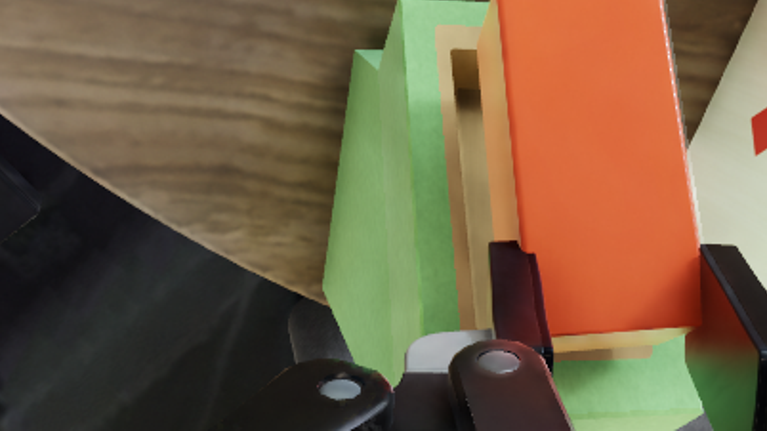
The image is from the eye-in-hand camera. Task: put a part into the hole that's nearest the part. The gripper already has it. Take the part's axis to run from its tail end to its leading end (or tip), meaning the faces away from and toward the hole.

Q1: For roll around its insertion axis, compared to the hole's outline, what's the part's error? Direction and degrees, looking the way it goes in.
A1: Counterclockwise 2°
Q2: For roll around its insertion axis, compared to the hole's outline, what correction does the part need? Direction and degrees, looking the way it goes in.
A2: Clockwise 2°
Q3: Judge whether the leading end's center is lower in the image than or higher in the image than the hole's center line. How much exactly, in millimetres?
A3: lower, 5.9 mm
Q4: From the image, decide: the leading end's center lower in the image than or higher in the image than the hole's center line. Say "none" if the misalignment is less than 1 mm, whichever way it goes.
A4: lower
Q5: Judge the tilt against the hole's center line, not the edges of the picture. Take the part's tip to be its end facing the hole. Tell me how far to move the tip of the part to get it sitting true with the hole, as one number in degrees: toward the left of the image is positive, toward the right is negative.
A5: 4°
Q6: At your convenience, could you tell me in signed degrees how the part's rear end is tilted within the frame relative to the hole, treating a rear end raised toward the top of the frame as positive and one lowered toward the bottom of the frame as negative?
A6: -11°
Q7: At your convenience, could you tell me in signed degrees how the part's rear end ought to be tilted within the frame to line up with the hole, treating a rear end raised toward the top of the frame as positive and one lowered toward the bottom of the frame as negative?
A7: +11°
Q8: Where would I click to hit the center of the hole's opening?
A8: (537, 180)
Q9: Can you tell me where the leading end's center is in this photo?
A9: (565, 188)
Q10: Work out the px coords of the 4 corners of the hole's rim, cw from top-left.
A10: (449, 48), (587, 54), (634, 327), (476, 331)
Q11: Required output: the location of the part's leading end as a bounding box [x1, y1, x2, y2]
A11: [475, 39, 661, 356]
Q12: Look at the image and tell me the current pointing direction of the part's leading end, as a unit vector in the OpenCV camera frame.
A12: [-0.15, 0.33, 0.93]
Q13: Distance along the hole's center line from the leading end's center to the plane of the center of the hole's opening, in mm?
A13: 9.8 mm
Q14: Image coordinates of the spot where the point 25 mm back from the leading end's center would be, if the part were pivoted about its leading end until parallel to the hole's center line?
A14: (608, 125)
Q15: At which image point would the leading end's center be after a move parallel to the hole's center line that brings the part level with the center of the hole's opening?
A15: (550, 209)
